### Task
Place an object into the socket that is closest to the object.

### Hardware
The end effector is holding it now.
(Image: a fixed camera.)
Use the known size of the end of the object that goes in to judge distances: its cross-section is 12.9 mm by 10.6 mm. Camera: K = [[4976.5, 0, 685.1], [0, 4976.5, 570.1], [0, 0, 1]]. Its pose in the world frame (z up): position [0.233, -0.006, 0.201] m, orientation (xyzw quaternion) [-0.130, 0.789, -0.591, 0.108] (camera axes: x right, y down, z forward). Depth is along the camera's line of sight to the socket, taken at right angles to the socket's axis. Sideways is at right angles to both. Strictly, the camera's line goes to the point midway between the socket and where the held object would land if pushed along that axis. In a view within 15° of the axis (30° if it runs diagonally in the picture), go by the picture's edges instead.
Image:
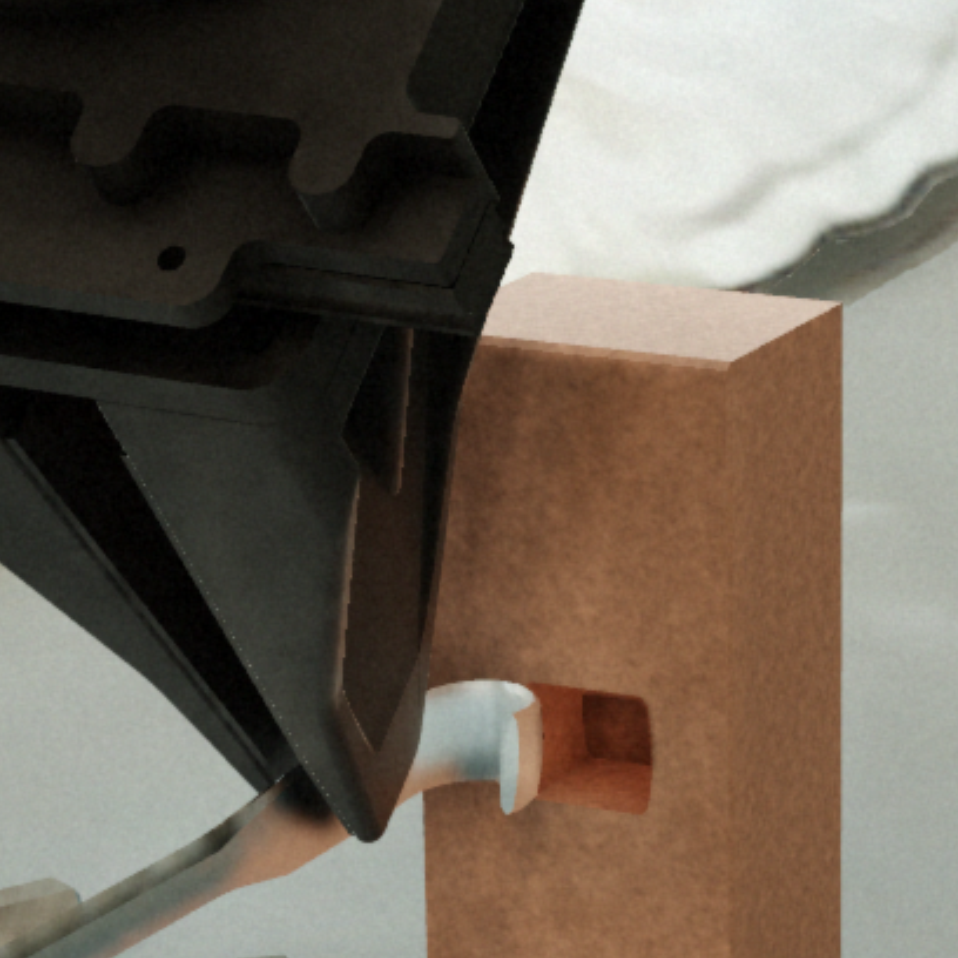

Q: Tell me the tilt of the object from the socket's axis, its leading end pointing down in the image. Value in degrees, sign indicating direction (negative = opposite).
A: 1
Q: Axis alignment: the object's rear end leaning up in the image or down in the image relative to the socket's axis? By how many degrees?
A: Up, 1 deg
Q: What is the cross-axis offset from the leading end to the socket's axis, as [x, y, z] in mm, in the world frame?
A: [-7.1, 0.7, -1.7]
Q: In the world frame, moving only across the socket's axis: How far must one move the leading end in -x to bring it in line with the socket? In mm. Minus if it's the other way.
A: 7.1
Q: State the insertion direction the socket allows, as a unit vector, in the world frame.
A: [-0.10, -0.99, 0.00]
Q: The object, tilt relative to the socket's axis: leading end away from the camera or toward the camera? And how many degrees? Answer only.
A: Away, 1 deg
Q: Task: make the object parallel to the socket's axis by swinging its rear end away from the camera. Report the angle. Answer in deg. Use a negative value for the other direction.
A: 1
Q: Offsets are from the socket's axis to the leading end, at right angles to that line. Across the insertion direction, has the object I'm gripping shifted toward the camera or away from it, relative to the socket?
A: It has shifted away from the camera.
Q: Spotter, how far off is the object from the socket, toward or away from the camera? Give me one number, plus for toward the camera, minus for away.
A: -4.9 mm
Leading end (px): (511, 730)
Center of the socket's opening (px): (585, 748)
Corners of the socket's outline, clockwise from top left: (518, 679), (651, 698), (652, 816), (520, 797)
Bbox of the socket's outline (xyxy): [518, 679, 652, 816]
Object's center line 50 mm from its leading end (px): (264, 872)
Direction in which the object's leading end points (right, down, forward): [0.43, -0.23, 0.87]
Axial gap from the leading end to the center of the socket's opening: 2.1 mm
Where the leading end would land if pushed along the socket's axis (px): (521, 724)
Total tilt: 2 deg
